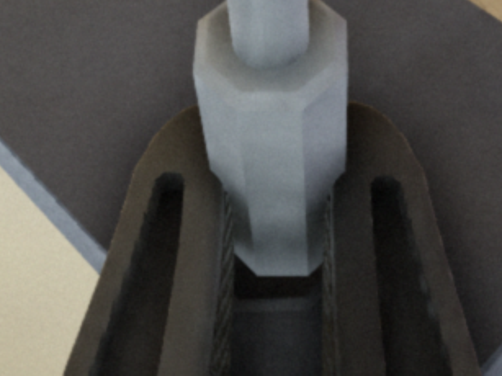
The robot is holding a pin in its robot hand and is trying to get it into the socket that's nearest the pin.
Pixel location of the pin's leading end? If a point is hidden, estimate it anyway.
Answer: (284, 223)
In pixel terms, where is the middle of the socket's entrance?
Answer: (273, 223)
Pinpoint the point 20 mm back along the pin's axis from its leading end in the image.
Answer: (276, 119)
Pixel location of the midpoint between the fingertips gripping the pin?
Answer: (282, 143)
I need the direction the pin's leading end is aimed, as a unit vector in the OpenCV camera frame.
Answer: [0.03, 0.63, 0.77]
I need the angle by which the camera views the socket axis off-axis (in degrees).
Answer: 27
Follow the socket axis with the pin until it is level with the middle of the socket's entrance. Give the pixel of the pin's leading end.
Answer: (291, 246)
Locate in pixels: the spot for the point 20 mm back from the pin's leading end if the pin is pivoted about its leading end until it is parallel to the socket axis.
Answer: (251, 123)
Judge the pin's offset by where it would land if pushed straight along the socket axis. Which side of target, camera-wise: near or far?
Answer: Near.
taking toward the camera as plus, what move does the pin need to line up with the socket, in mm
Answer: -3 mm
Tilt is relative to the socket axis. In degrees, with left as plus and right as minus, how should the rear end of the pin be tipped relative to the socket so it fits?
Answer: +6°
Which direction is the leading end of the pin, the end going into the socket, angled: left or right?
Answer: left
